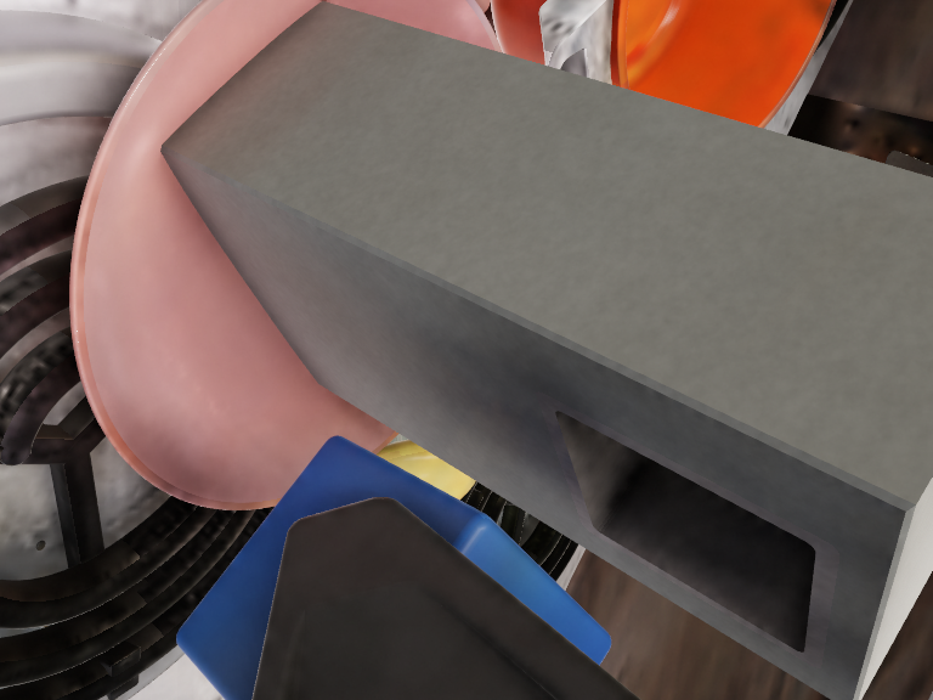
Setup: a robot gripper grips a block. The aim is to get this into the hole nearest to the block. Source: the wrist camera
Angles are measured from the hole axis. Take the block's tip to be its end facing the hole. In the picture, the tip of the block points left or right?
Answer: left

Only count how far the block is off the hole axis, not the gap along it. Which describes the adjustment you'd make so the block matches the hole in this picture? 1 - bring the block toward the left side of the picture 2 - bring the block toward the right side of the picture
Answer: 2

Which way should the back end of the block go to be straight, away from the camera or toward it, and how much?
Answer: Toward the camera, 5 degrees.

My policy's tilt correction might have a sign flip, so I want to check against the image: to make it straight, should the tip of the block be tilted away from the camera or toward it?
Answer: The tip should be tilted away from the camera.

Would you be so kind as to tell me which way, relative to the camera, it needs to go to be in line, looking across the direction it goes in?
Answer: Away from the camera

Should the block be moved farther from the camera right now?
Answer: Yes

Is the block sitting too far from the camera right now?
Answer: No
